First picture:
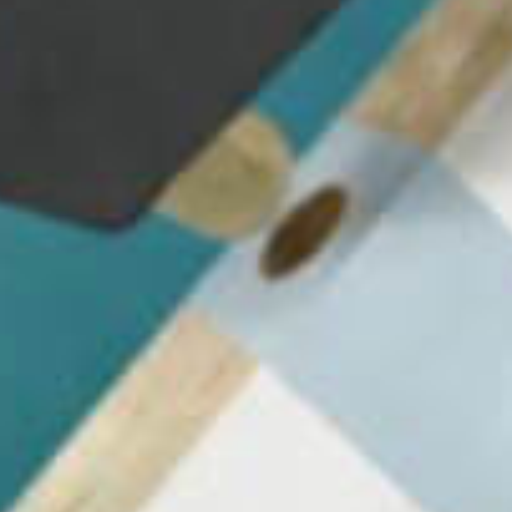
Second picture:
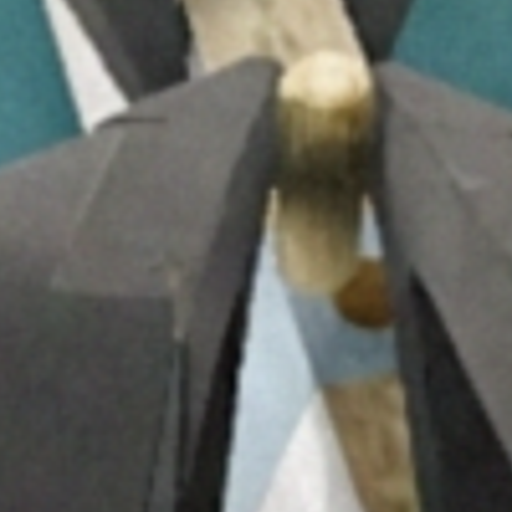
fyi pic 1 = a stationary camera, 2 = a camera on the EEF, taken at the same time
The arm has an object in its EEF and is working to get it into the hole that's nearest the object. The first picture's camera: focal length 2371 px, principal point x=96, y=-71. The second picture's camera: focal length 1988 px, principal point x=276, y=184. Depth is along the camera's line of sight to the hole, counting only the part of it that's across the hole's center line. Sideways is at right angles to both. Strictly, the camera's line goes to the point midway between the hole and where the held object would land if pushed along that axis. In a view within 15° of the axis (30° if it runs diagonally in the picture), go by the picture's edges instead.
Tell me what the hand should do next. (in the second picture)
Swing the object's back end 10° to the right and 5° toward the viewer, pivoting on its leading end. Shift the object 6 mm to the right and 4 mm away from the viewer. Then guide it straight in.
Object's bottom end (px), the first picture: x=260, y=192
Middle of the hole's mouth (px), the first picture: x=303, y=232
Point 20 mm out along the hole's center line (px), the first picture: x=81, y=39
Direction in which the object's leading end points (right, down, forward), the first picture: [0.80, 0.49, 0.35]
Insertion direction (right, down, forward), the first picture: [0.72, 0.64, 0.25]
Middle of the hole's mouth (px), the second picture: x=369, y=293
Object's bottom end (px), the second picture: x=315, y=267
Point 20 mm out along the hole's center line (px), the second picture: x=417, y=182
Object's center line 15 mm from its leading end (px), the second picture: x=322, y=159
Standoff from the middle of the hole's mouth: 7 mm
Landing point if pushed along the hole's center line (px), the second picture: x=302, y=302
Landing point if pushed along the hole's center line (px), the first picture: x=336, y=258
